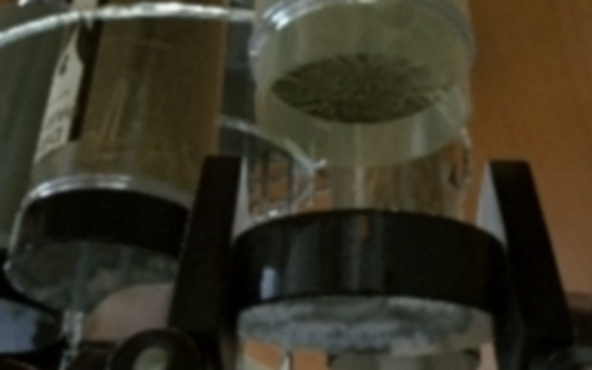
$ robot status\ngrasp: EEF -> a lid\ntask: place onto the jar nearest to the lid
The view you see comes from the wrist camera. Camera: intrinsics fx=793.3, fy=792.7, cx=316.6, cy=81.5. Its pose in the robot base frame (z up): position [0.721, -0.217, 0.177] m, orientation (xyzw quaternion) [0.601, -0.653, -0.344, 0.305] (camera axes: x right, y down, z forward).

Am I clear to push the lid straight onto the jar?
No. Swing the lid's tail end 6° towards the camera, pivoting on its leading end. Then guide it straight on.
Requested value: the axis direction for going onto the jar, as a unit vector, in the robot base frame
[0.00, 0.00, -1.00]
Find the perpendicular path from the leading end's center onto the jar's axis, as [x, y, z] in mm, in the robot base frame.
[0.1, 0.2, 0.0]
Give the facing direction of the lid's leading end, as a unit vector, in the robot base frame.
[0.10, -0.02, -0.99]
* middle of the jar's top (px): (362, 114)
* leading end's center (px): (366, 254)
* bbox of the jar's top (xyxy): [254, 48, 472, 167]
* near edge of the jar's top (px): (361, 48)
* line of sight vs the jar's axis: 57°
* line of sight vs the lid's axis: 73°
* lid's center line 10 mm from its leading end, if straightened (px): (368, 313)
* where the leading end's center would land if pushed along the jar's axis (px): (363, 115)
